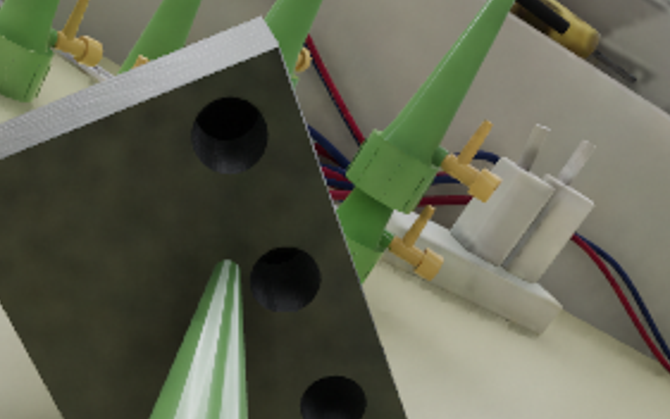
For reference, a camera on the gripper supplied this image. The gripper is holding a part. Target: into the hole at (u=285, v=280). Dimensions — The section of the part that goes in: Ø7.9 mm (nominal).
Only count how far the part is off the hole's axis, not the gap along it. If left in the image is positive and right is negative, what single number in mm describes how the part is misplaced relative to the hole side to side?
+7.9 mm
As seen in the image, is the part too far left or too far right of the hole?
Too far left
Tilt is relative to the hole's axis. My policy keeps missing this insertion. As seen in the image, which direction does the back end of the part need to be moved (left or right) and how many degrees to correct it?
Right, 8 degrees
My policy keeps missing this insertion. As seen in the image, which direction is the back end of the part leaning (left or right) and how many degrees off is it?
Left, 8 degrees
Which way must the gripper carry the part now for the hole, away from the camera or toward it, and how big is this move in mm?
Away from the camera, 4.1 mm.
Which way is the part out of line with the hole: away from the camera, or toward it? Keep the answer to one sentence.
It is out of line toward the camera.
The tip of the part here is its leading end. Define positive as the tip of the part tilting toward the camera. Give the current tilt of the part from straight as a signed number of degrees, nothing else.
8
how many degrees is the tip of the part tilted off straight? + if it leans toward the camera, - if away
+8°
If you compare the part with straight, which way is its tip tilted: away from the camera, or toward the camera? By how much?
Toward the camera, 8 degrees
